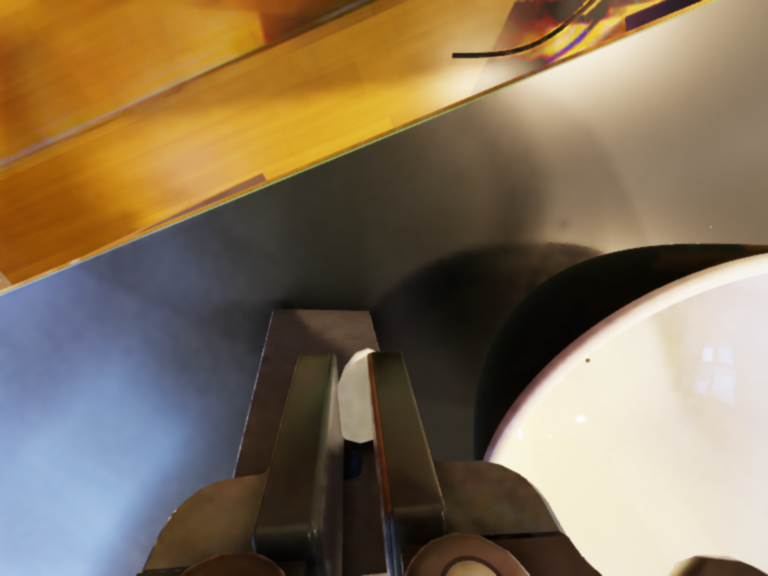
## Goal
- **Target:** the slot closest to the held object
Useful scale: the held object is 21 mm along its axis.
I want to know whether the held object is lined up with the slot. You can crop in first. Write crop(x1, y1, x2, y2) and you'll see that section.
crop(250, 290, 490, 530)
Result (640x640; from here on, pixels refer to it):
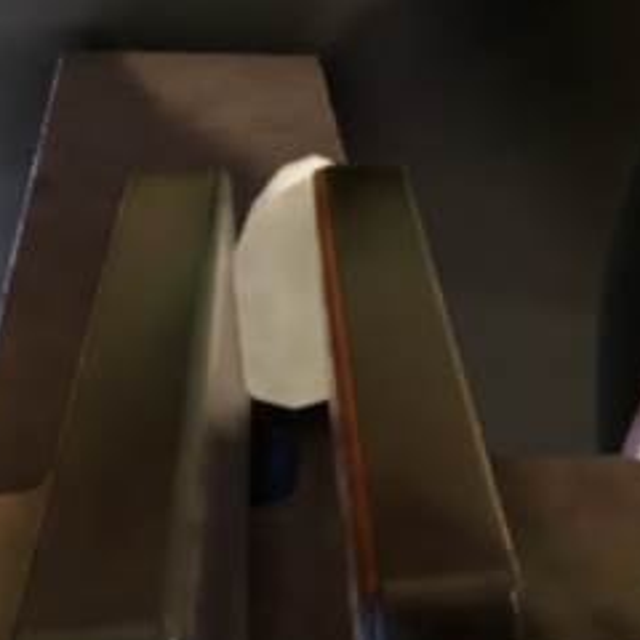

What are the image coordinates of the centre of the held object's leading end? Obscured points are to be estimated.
(294, 405)

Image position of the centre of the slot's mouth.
(191, 466)

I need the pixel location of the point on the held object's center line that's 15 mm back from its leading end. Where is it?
(309, 230)

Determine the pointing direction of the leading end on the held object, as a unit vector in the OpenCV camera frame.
[-0.09, 0.96, 0.27]

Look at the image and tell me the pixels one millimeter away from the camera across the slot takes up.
11.2

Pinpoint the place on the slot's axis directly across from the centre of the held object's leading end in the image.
(193, 437)

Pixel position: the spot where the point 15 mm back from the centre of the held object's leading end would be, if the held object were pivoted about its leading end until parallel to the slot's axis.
(311, 245)

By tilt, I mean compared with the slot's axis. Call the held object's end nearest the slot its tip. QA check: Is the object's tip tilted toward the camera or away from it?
The tip is tilted 7° toward the camera.

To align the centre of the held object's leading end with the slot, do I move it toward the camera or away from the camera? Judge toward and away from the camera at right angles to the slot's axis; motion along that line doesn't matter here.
Toward

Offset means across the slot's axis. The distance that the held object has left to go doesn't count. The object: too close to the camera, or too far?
Too far

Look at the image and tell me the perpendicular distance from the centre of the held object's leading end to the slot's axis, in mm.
8.1 mm
